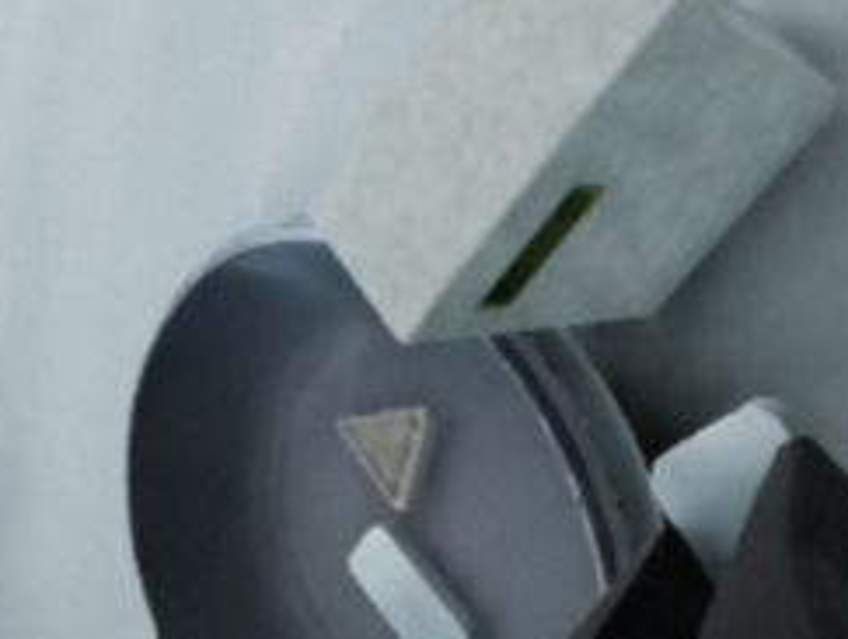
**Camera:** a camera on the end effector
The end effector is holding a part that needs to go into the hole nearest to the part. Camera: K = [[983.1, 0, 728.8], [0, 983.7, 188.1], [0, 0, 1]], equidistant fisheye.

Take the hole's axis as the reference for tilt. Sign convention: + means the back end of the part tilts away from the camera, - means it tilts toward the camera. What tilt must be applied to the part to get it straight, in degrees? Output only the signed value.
-11
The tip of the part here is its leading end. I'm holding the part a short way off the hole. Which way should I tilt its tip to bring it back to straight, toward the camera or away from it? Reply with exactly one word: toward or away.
away
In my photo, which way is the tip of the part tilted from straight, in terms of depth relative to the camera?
Toward the camera
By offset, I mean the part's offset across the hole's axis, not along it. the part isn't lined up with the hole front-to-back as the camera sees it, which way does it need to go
back, away from the camera
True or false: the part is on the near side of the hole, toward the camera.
True
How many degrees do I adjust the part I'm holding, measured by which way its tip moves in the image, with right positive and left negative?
-11°
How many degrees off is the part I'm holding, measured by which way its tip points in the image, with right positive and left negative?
11°
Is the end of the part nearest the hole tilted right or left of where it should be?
right
